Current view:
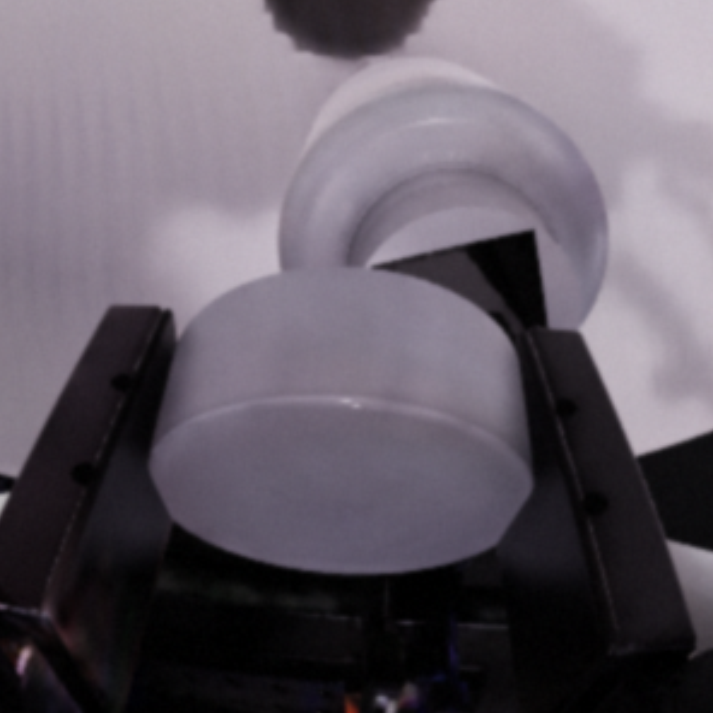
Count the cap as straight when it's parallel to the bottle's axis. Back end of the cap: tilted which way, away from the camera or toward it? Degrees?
Away from the camera, 20°
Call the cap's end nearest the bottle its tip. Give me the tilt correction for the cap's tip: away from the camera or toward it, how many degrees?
Away from the camera, 20°
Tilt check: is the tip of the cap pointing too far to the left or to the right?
right
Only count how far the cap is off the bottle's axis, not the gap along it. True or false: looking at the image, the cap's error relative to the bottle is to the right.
False
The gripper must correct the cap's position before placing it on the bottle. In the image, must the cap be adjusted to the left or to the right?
To the right
